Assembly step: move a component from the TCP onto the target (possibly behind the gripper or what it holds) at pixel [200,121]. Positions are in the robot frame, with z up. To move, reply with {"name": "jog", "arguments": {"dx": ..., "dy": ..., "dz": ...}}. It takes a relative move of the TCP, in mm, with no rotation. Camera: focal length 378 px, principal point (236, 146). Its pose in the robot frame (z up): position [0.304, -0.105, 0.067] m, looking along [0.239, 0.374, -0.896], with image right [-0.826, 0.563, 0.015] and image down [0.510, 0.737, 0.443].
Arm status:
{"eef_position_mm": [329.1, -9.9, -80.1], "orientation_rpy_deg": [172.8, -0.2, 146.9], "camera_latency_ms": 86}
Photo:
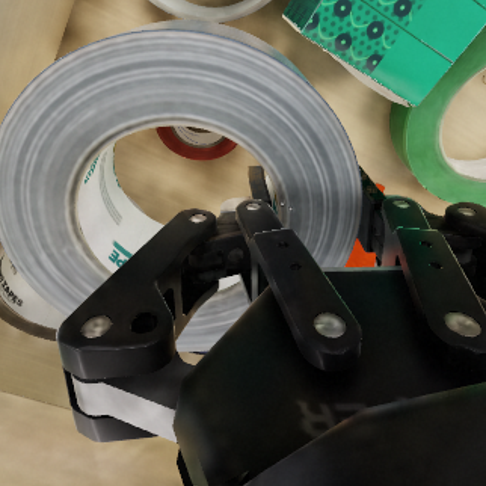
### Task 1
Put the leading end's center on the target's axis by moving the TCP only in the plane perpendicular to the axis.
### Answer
{"name": "jog", "arguments": {"dx": -6.5, "dy": -5.7, "dz": 0.0}}
